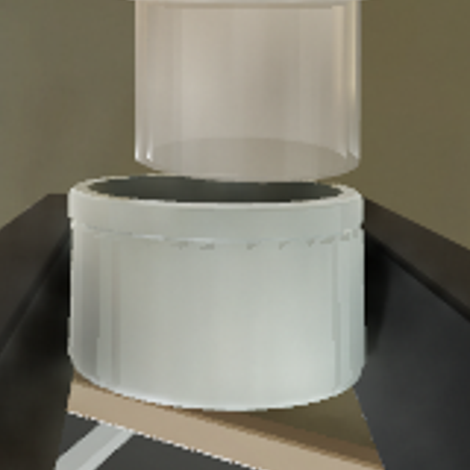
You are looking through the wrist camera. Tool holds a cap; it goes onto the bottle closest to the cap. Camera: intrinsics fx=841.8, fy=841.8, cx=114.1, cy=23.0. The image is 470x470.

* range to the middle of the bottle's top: 9.7 cm
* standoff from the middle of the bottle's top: 3.5 mm
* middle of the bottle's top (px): (245, 156)
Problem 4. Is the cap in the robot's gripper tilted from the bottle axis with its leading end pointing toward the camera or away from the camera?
away
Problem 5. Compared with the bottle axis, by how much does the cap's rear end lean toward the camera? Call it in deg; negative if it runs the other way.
+7.6
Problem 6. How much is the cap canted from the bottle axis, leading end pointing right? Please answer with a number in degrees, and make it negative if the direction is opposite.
-0.5
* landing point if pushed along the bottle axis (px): (212, 156)
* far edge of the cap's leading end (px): (215, 173)
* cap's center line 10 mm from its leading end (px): (213, 277)
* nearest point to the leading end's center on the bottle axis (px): (245, 187)
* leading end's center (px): (212, 187)
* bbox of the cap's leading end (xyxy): [69, 173, 362, 206]
